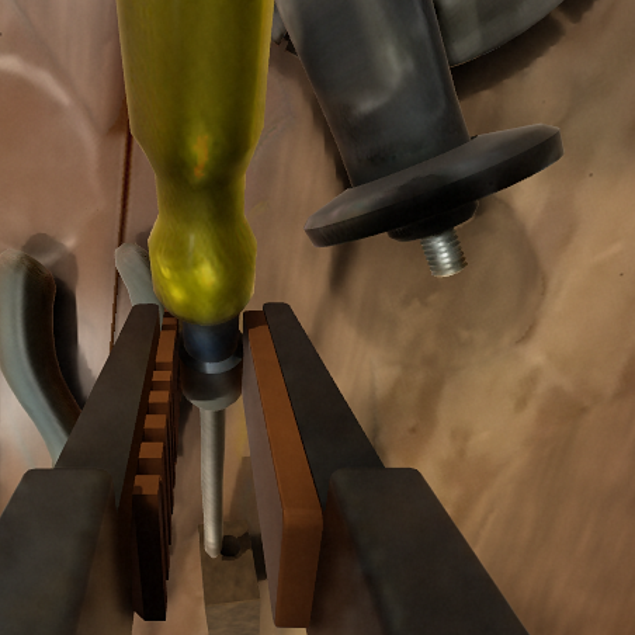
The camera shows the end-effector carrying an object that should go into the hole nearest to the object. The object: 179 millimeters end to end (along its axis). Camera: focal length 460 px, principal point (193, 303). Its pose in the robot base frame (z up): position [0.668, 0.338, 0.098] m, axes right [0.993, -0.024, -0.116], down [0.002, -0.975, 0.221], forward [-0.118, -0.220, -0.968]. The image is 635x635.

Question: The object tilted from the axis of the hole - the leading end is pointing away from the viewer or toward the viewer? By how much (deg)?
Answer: away, 3°
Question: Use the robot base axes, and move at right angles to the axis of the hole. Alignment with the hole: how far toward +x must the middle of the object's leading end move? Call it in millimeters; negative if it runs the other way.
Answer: 4
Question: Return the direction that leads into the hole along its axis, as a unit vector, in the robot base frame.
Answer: [0.00, -0.90, -0.43]
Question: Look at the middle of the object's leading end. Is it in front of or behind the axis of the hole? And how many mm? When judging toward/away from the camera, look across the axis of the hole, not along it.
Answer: in front, 5 mm
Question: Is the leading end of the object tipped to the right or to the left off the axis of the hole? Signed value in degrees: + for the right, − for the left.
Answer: -3
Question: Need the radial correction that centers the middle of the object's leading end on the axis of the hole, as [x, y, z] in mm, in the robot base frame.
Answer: [3.7, 2.4, -5.1]
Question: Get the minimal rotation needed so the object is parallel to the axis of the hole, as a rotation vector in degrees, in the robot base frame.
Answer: [-2, -1, 3]
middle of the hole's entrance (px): (228, 546)
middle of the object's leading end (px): (213, 554)
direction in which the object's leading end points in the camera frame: [0.02, 0.76, 0.65]
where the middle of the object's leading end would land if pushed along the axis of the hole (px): (214, 565)
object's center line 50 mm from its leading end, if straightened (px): (202, 446)
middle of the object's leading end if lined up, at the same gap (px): (227, 534)
